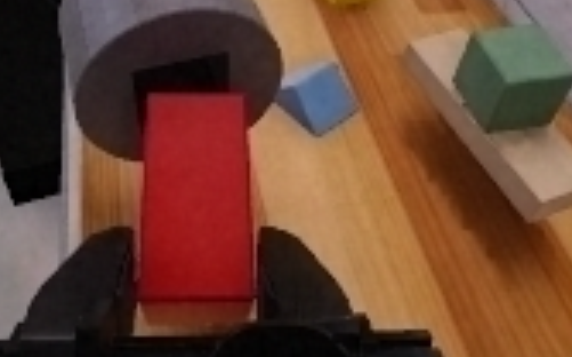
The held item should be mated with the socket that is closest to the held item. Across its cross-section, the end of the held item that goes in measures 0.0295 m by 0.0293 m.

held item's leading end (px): [197, 116]
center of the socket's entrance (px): [183, 95]
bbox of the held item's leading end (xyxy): [146, 91, 246, 137]
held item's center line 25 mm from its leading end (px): [197, 190]
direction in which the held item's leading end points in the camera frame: [-0.03, -0.85, 0.53]
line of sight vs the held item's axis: 61°
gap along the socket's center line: 7 mm
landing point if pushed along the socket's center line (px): [191, 101]
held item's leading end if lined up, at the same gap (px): [188, 110]
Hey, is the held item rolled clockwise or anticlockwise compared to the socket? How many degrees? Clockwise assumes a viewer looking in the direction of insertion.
0°
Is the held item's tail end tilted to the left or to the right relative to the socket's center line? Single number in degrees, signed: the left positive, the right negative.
+17
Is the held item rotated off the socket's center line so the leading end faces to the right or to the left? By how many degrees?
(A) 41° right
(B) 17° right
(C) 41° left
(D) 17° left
B
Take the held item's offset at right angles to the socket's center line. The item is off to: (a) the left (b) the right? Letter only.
b
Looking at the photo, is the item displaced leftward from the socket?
No
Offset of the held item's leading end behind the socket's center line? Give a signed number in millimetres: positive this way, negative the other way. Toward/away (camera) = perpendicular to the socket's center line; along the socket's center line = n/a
+4
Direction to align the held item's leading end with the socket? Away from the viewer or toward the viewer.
toward
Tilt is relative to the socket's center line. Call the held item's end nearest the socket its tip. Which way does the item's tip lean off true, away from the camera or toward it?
Toward
